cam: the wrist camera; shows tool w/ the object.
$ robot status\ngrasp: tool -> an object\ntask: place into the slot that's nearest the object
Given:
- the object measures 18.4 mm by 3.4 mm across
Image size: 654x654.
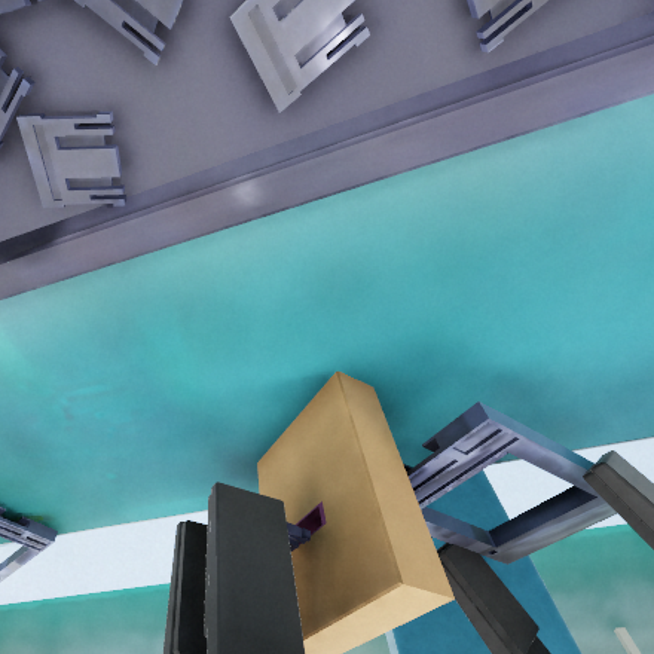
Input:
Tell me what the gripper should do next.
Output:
Swing the object's rear end 6.3° down in the image and 3.3° towards the camera, pivoting on its leading end. Roll it 6.7° counterclockwise, as seen from its rear end. Shift the object 5.3 mm up in the image and 2.1 mm away from the camera. Then guide it straight in.
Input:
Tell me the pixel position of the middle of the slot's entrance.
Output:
(301, 531)
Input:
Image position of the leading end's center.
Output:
(294, 545)
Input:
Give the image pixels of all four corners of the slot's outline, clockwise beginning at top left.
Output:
(282, 537), (318, 505), (322, 524), (284, 555)
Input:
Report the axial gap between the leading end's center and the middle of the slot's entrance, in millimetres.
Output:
2.5
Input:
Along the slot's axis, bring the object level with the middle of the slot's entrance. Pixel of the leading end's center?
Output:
(300, 547)
